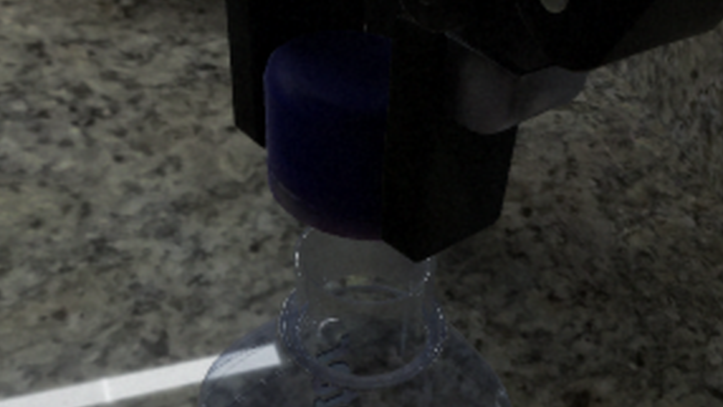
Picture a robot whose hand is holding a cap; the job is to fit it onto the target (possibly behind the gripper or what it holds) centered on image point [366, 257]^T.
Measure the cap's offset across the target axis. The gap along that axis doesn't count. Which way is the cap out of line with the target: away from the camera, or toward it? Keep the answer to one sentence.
It is out of line away from the camera.
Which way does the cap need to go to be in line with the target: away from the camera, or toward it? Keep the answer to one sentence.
It needs to go toward the camera.
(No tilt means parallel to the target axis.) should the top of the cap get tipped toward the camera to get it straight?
yes
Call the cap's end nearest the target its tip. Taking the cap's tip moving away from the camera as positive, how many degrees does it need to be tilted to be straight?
6°
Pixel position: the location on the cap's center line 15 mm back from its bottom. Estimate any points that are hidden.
(369,108)
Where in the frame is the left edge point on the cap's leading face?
(268,175)
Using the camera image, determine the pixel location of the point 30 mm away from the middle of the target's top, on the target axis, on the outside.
(367,121)
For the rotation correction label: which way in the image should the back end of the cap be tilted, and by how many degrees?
Left, 2°
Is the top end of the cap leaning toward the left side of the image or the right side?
Right side
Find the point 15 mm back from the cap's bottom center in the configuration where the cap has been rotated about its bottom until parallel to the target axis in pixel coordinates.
(365,113)
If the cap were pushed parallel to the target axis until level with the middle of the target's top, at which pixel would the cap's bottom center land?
(365,241)
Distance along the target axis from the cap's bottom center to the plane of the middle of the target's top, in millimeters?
13.3 mm
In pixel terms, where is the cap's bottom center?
(365,186)
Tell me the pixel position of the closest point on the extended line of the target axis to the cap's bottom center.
(367,202)
